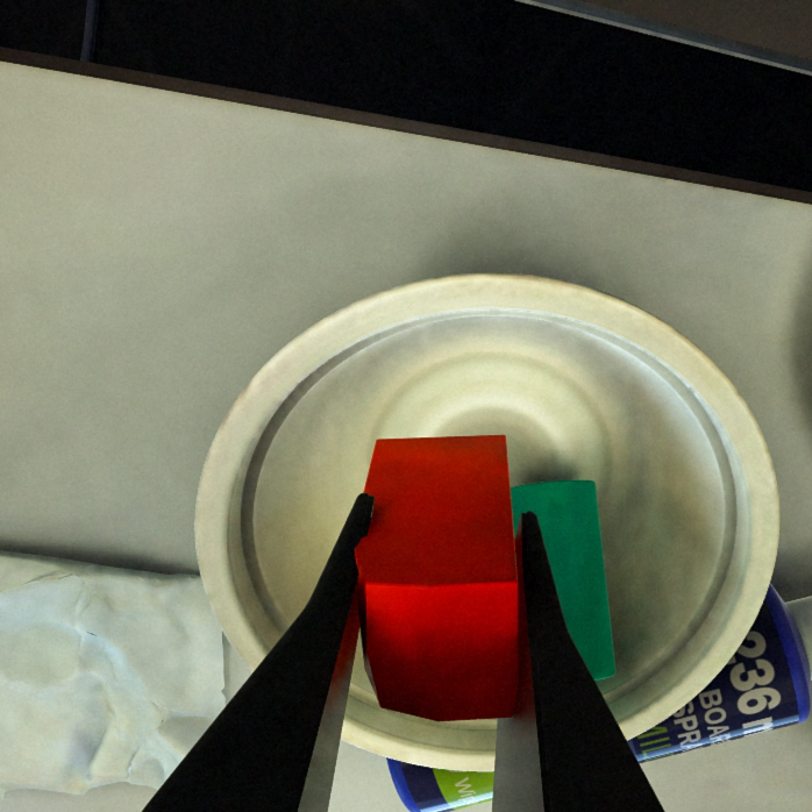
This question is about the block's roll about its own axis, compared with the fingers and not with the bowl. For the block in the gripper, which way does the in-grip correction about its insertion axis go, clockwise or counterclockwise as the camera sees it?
clockwise
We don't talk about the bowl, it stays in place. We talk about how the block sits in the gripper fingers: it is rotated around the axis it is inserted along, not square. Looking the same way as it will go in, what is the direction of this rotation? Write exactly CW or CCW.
CCW
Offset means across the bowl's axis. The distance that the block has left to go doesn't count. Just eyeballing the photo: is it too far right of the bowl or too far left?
It's too far left.
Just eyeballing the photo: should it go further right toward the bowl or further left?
It should go further right.
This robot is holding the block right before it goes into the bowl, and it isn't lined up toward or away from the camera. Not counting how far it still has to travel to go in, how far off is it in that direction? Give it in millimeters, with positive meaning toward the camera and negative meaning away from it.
+31.4 mm
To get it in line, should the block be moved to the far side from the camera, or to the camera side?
To the far side from the camera, 31.4 mm.
